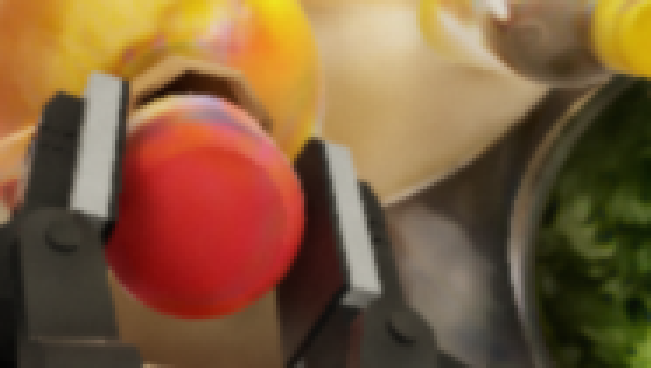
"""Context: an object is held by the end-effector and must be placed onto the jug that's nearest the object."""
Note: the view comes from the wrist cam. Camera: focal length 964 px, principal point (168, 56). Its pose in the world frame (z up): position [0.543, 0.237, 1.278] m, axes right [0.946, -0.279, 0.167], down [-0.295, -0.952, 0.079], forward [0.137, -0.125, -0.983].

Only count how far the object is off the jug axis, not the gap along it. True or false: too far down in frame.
True
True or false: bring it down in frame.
False
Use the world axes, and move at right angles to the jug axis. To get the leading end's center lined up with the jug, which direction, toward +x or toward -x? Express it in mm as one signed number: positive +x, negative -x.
+5.7
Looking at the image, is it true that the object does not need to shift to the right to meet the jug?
No
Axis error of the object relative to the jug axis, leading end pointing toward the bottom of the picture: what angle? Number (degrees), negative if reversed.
-7
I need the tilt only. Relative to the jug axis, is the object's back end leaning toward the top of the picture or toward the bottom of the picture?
down
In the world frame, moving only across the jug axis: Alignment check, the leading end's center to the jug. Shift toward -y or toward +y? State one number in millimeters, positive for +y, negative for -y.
+6.5
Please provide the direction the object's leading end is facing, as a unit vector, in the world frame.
[0.07, 0.10, -0.99]
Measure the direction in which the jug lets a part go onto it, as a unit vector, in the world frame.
[0.00, 0.00, -1.00]
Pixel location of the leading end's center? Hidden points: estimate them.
(186, 184)
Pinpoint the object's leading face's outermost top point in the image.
(188, 92)
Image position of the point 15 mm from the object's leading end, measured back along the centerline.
(199, 212)
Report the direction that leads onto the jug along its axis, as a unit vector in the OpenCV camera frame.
[-0.17, -0.08, 0.98]
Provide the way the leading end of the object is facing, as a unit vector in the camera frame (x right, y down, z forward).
[-0.13, -0.20, 0.97]
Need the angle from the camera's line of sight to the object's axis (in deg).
21°
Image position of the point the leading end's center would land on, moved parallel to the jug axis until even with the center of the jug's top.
(181, 179)
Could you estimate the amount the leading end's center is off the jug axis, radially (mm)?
8.6 mm
